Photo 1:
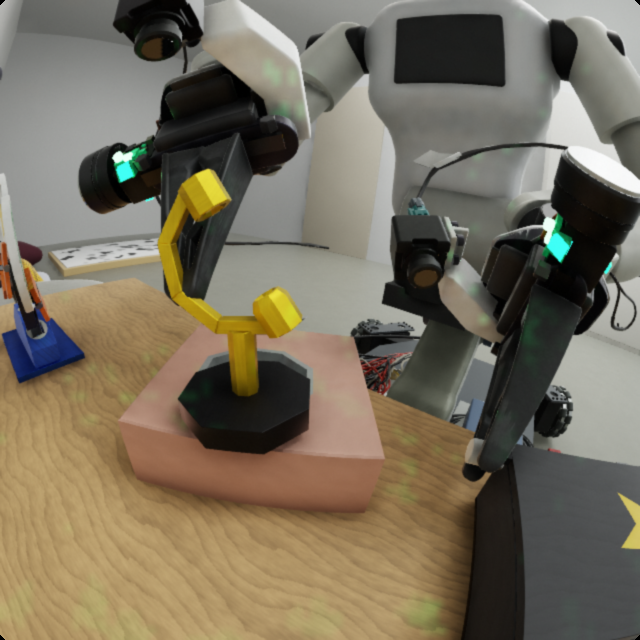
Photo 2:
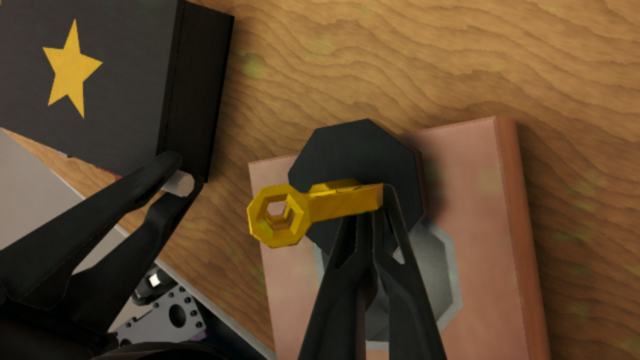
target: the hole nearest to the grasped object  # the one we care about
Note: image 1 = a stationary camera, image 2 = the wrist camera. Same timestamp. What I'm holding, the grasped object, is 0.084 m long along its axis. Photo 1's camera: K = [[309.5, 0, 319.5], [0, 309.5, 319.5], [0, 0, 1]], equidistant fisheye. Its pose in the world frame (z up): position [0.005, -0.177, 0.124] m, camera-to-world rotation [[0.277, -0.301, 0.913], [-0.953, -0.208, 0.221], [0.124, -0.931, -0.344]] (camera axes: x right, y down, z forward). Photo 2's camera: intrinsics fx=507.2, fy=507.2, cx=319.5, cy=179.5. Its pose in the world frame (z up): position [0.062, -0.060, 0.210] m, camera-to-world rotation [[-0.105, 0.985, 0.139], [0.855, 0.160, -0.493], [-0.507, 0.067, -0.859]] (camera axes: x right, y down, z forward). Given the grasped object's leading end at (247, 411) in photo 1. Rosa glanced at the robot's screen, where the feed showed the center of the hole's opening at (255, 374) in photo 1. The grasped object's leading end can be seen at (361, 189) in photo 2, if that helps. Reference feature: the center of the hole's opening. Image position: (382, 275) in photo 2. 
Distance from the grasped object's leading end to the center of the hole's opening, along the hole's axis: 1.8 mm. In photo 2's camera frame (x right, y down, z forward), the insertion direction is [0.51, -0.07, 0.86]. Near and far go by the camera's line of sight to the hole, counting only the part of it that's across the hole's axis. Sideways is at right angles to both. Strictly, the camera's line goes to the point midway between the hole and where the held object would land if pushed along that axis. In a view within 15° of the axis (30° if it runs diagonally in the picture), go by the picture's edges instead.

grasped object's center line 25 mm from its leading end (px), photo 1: (242, 351)
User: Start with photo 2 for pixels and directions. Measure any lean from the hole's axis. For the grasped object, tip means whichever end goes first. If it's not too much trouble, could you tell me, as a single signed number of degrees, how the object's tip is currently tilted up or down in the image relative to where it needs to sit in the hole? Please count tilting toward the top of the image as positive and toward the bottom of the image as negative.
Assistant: +2°
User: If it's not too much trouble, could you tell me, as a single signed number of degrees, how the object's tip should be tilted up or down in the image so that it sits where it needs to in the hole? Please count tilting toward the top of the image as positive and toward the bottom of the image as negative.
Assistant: -2°
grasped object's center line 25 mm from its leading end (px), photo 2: (332, 196)
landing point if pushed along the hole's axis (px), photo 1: (247, 415)
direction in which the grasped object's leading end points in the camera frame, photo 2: [0.43, -0.07, 0.90]
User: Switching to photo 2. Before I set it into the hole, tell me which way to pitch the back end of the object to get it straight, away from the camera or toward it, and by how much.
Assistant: Away from the camera by 4°
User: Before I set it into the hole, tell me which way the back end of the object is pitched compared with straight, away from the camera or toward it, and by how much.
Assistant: Toward the camera by 4°
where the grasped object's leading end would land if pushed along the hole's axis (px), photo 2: (364, 189)
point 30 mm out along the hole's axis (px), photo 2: (342, 298)
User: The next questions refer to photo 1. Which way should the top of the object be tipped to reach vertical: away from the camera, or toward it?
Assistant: toward
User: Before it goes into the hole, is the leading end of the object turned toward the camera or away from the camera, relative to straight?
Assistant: toward
